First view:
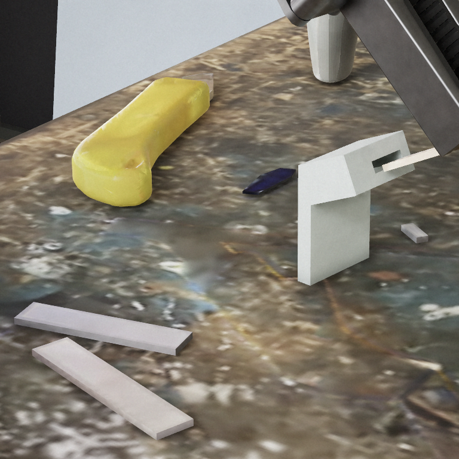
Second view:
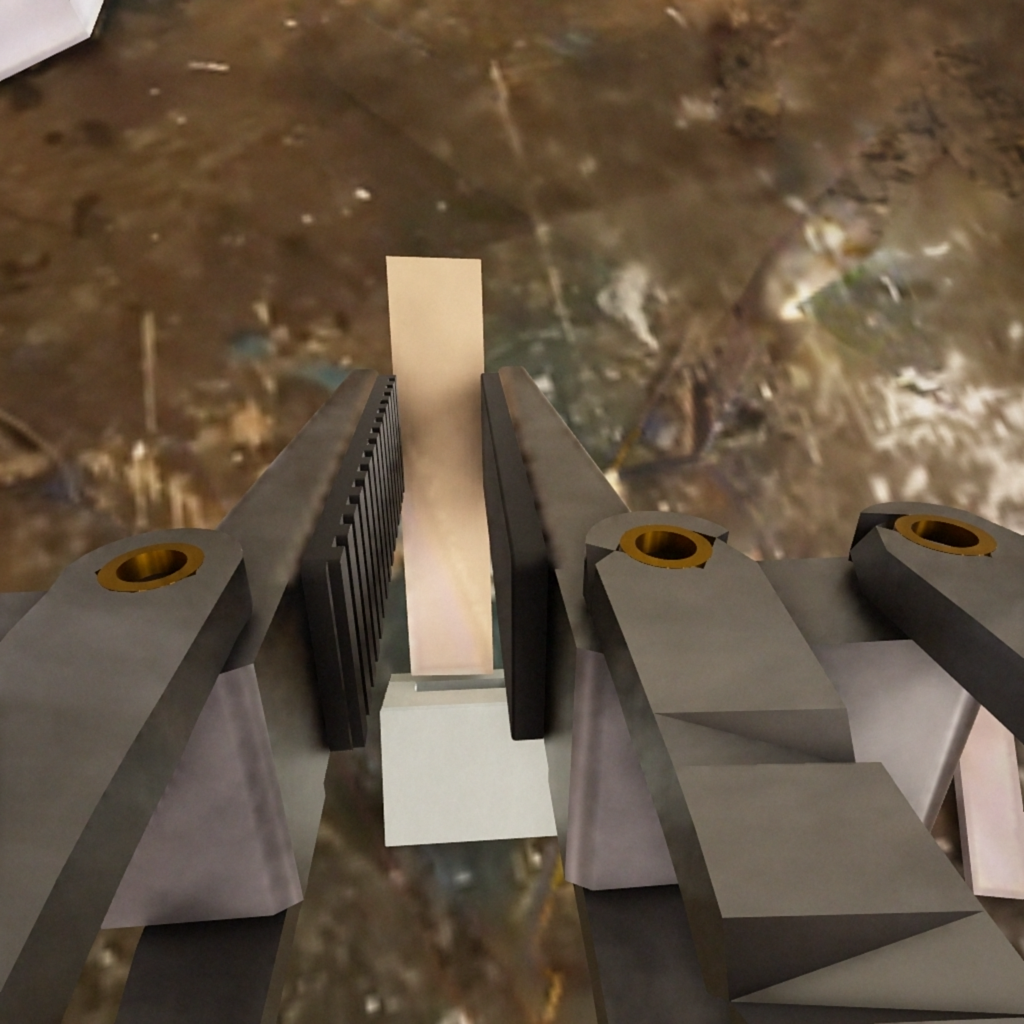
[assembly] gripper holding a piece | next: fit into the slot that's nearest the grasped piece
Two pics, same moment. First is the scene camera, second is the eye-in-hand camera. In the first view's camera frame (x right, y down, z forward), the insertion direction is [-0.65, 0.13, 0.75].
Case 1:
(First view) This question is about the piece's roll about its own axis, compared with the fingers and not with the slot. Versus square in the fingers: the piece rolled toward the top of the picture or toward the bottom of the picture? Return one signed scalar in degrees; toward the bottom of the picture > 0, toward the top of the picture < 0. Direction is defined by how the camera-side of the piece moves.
-2
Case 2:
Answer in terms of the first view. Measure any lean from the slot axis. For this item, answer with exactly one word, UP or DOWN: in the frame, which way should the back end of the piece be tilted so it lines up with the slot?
DOWN
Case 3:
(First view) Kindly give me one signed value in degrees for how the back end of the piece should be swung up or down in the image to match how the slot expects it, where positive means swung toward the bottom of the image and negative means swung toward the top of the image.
+4°
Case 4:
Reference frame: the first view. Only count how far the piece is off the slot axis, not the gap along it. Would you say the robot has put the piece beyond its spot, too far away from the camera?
Yes
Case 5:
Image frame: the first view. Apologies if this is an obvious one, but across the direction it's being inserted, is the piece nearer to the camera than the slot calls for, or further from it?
further
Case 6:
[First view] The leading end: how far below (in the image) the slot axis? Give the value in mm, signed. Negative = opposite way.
2
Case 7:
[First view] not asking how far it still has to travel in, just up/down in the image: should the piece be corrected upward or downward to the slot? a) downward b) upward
b
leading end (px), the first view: [395, 163]
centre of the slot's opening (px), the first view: [387, 161]
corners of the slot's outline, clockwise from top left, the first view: [371, 161], [399, 149], [403, 161], [375, 173]
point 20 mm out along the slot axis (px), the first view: [425, 153]
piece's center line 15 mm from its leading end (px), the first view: [423, 155]
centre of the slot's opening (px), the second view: [463, 684]
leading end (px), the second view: [452, 672]
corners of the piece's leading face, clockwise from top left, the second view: [413, 671], [492, 668], [493, 674], [411, 677]
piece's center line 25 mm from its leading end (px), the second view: [447, 542]
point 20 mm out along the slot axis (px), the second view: [460, 578]
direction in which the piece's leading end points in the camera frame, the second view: [0.02, 0.98, 0.17]
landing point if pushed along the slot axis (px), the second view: [453, 681]
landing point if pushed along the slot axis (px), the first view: [392, 164]
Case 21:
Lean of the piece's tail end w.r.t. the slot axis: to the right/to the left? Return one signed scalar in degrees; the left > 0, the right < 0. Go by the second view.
1
